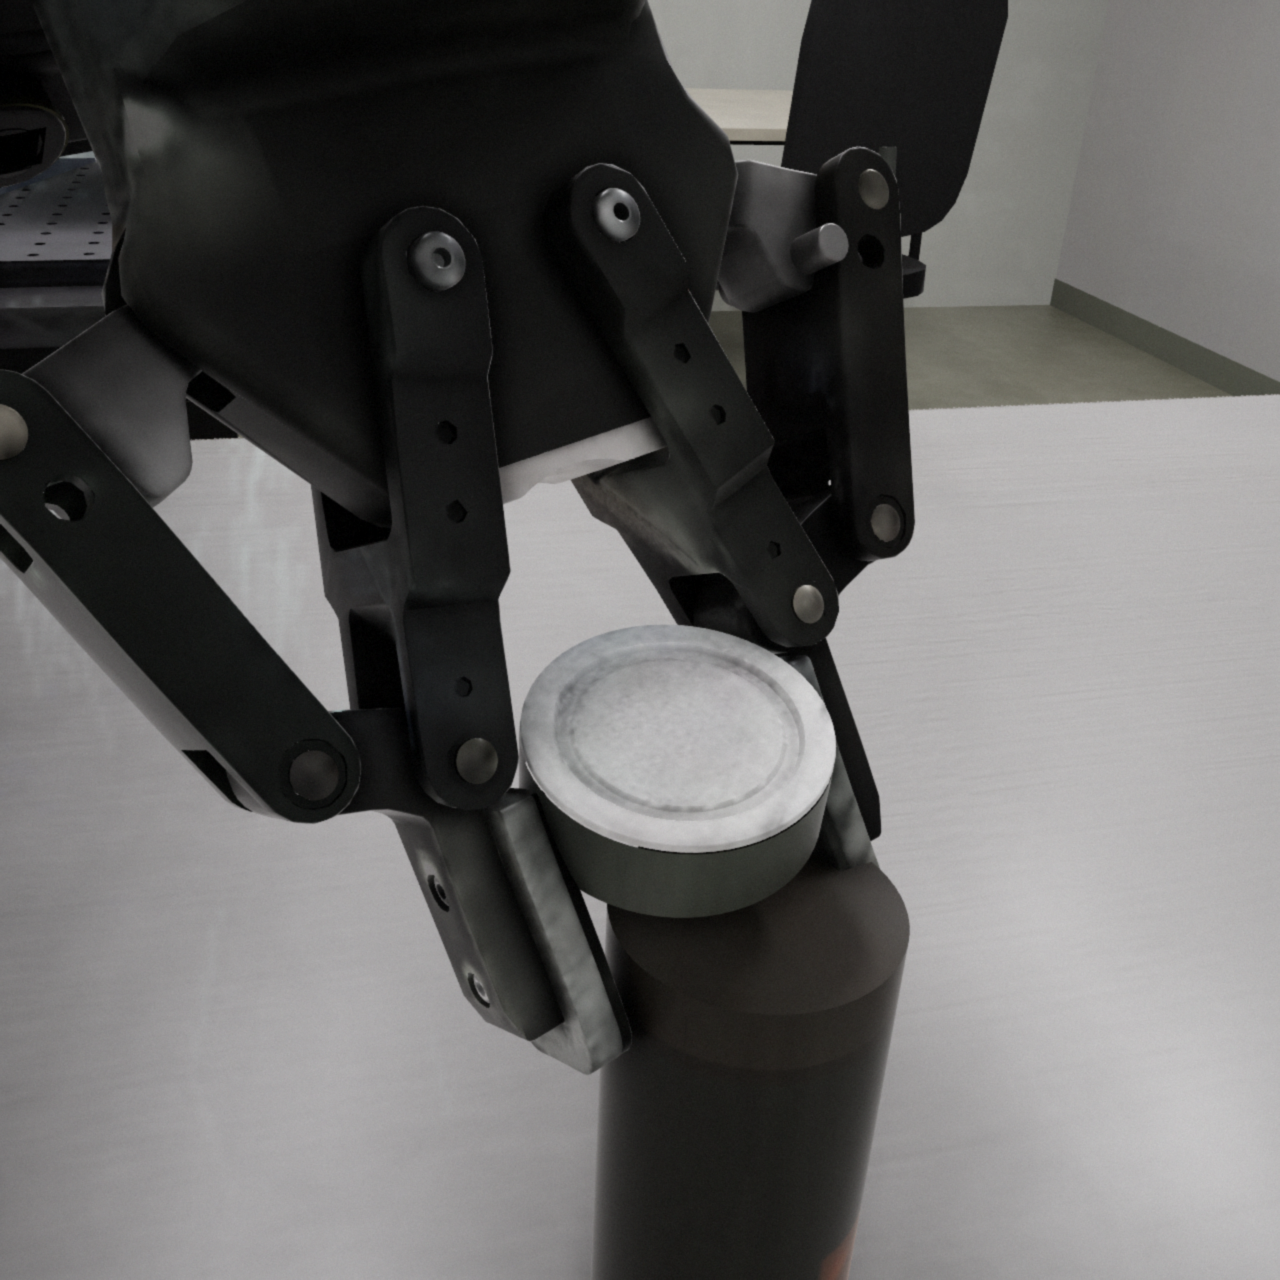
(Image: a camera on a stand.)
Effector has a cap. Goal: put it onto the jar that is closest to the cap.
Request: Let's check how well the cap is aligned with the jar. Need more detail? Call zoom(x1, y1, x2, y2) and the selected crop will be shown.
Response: zoom(360, 550, 1090, 1280)
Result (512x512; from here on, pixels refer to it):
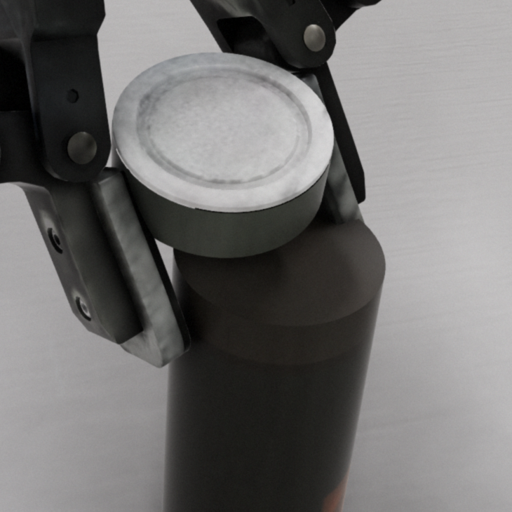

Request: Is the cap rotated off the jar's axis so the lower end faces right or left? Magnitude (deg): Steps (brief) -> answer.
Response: Lower end at [217, 171]
10 mm back along its center line: [222, 134]
If it were straight, that would be at [220, 127]
The difference has a component of 2.3 px right
At about 5.42 px/mm, that's 2.3 / 5.42 = 0.4 mm
Its top leans asin(0.4 / 10) = 2° that way, so its lower end points left
=> left, 2°

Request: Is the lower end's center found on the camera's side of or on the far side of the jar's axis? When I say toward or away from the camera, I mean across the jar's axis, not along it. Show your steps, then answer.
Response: Lower end at [217, 171], jar at [278, 250]
Gap along the axis ≈ 12.6 mm
Pushed straight on, it lands at [214, 225]
Its miss has a component of 18.5 px away from the camera
Scale that way ≈ 3.25 px/mm
Offset = 18.5 / 3.25 = 5.7 mm
=> far side

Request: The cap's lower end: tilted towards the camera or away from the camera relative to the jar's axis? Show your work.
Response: If it were straight, the cap would be seen about 56° from end-on
It's seen about 43° from end-on
Its top leans 56 - 43 = 13° towards the camera, so its lower end points away from the camera
=> away

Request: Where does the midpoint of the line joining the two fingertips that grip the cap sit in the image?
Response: [251, 303]

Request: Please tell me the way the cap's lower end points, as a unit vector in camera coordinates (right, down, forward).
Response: [-0.07, 0.76, 0.65]

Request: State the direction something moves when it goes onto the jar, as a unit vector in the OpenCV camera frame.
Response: [-0.05, 0.88, 0.47]

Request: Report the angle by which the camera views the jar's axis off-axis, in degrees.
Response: 51°
